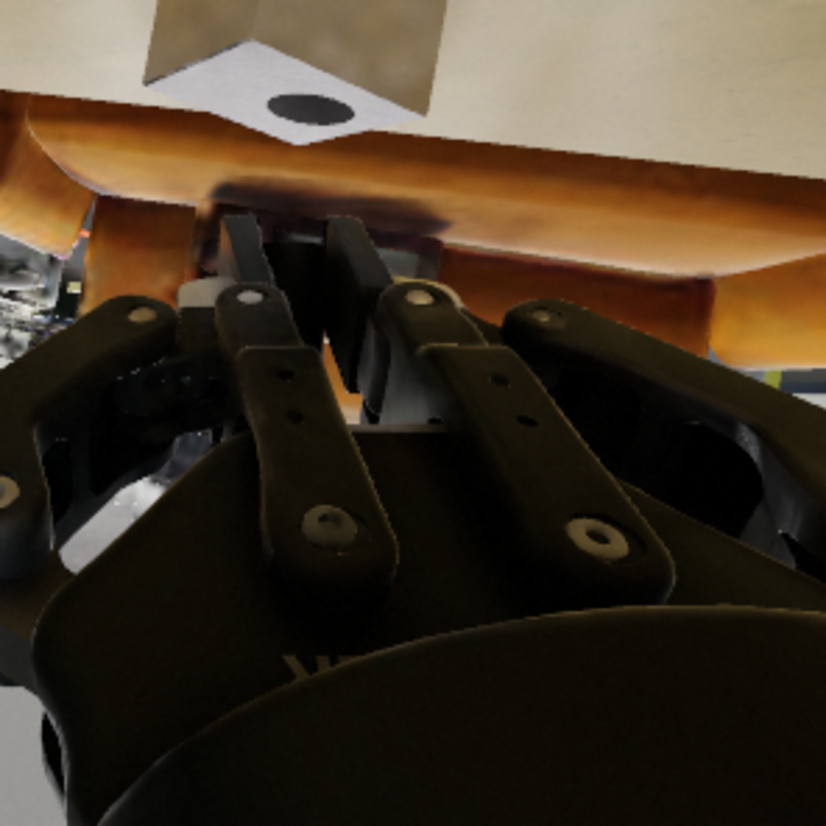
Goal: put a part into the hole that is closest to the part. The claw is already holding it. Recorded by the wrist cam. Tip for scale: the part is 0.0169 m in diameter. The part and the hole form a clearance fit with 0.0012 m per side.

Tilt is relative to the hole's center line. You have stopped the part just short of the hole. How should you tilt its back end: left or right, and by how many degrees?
Left, 10°
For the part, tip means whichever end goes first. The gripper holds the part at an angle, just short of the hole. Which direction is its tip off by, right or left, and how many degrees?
Left, 10 degrees
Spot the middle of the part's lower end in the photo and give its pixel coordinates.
(287, 248)
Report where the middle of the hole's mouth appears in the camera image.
(310, 110)
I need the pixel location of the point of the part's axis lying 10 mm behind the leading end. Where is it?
(287, 293)
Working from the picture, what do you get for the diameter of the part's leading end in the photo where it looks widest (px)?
79
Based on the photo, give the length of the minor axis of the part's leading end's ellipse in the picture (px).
16
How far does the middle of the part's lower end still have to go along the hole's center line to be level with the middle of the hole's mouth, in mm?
31.2 mm
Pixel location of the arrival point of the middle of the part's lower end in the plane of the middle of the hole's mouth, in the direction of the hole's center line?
(312, 110)
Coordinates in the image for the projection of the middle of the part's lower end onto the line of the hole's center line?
(285, 248)
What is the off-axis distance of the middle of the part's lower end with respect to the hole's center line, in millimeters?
0.4
